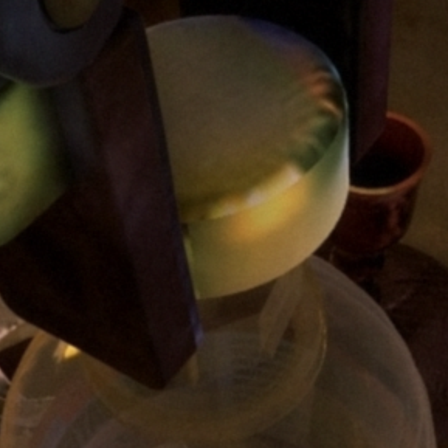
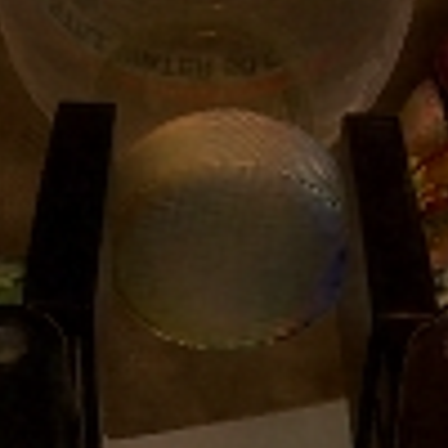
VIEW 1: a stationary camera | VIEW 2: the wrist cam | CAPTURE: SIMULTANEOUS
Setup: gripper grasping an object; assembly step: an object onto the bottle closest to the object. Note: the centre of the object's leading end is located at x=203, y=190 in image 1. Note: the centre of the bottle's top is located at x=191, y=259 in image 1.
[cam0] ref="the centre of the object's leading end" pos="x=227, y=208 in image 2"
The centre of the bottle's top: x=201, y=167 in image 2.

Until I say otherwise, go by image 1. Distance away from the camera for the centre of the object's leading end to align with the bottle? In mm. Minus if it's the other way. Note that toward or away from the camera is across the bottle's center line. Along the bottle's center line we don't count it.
-2.4
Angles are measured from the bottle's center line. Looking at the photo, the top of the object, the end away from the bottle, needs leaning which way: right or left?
right
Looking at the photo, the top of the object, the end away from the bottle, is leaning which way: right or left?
left
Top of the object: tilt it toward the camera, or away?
Toward
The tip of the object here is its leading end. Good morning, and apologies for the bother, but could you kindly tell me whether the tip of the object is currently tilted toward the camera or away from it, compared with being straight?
Toward
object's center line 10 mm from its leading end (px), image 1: x=190, y=111
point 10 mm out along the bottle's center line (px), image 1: x=183, y=193
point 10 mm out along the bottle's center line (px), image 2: x=200, y=221
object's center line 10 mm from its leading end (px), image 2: x=228, y=262
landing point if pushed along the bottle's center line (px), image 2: x=226, y=167
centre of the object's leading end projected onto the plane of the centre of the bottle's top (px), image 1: x=207, y=240
